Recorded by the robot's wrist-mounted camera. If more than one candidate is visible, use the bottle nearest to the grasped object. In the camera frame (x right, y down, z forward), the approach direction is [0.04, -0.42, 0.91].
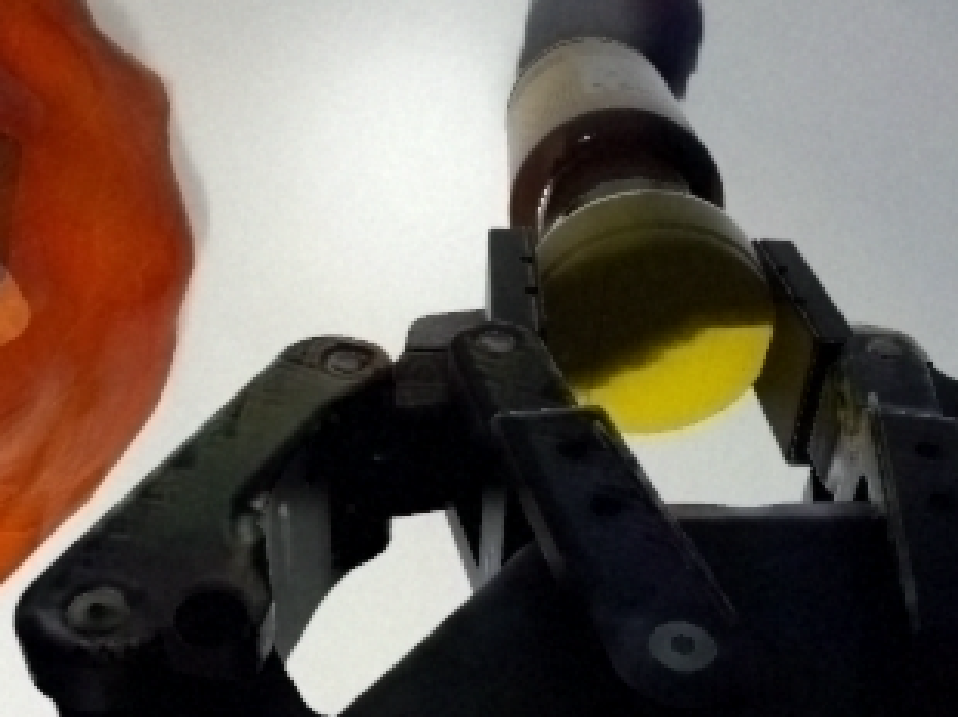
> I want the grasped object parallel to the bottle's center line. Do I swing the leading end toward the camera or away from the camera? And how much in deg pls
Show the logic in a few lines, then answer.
Leading end at [641, 291]
10 mm back along its center line: [649, 330]
If it were straight, that would be at [650, 319]
The difference has a component of 10.6 px away from the camera
At about 5.51 px/mm, that's 10.6 / 5.51 = 1.9 mm
Its tail end leans asin(1.9 / 10) = 11° that way, so its leading end points toward the camera
Answer: away, 11°

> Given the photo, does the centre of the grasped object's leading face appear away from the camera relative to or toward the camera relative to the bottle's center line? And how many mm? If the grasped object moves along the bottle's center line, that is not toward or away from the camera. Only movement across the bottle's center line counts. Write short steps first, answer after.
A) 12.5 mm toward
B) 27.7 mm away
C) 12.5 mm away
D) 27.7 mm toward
Leading end at [641, 291], bottle at [632, 263]
Gap along the axis ≈ 36.5 mm
Pushed straight on, it lands at [617, 209]
Its miss has a component of 56.4 px toward the camera
Scale that way ≈ 4.53 px/mm
Offset = 56.4 / 4.53 = 12.5 mm
Answer: A

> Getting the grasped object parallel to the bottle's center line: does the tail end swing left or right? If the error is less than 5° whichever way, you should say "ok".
ok
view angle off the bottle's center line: 26°
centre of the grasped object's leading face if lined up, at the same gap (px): [659, 352]
